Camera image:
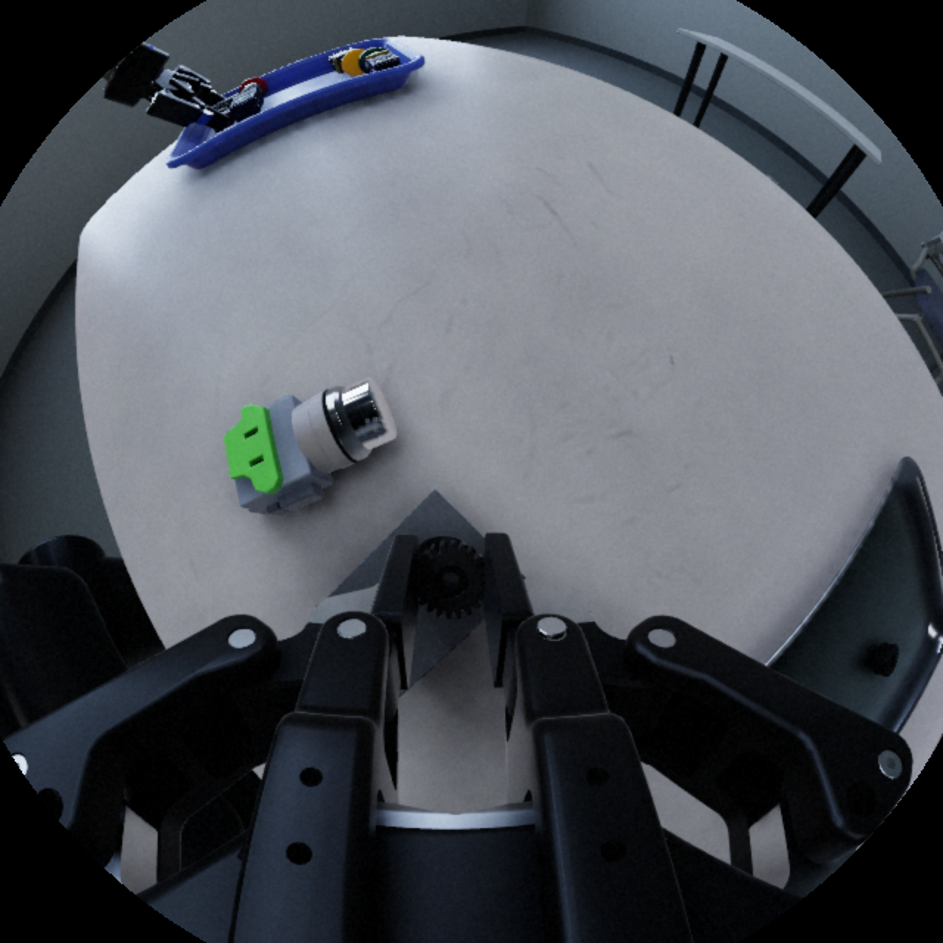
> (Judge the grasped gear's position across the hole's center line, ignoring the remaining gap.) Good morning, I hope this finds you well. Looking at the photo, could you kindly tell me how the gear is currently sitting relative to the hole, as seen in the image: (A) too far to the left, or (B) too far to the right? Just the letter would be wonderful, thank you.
B
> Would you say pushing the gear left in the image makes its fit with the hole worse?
No
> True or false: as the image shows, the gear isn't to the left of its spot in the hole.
True
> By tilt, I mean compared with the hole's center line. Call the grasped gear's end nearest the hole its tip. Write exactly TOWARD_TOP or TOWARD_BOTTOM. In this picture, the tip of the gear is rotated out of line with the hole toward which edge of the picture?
TOWARD_TOP
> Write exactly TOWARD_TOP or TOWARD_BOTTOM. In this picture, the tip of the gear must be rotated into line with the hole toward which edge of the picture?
TOWARD_BOTTOM
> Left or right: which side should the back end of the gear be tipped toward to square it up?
Left
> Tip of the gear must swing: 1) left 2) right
2
